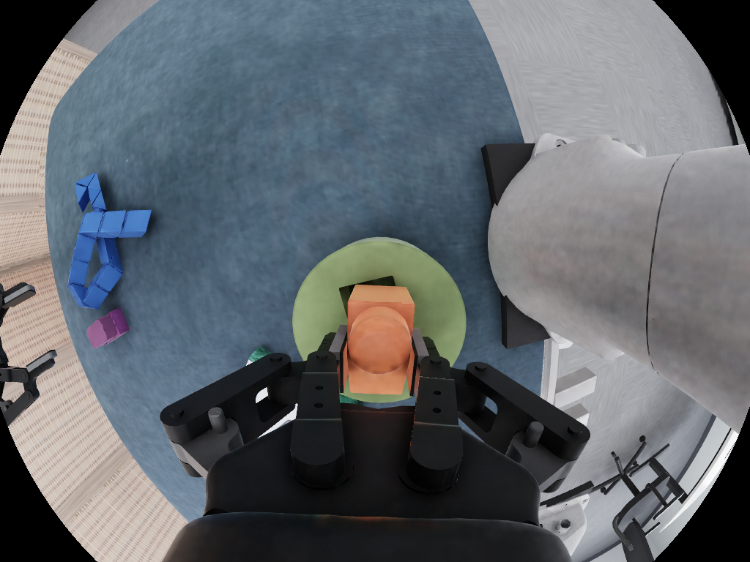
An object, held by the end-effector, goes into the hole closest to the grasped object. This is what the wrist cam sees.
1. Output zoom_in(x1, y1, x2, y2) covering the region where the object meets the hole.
zoom_in(300, 230, 510, 440)
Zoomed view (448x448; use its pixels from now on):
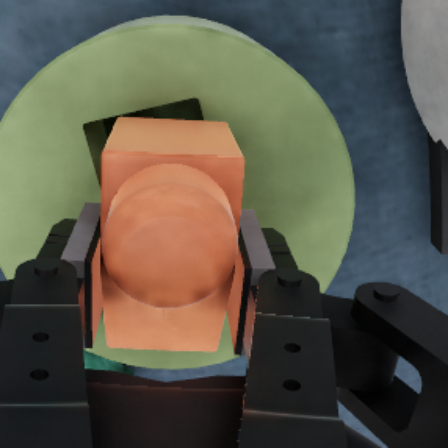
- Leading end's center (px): [168, 225]
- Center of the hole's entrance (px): [167, 217]
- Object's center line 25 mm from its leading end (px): [166, 262]
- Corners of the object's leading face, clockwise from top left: [117, 116], [229, 121], [213, 320], [113, 315]
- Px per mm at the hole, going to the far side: 3.1
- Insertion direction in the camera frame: [0.04, -0.20, 0.98]
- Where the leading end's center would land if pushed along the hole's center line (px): [168, 223]

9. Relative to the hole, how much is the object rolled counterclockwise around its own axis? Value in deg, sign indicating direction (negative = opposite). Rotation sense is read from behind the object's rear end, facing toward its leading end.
-16

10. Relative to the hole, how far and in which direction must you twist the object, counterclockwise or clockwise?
Twist it 16° counterclockwise.

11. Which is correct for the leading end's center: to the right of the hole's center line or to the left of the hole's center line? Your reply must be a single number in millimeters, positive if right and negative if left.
0.4

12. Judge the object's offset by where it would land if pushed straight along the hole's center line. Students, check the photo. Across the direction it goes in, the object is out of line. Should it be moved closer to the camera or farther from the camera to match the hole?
Closer

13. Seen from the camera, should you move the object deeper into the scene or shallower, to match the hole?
Shallower

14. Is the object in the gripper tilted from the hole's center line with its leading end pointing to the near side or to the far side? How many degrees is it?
1° to the far side
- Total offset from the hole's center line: 2.0 mm
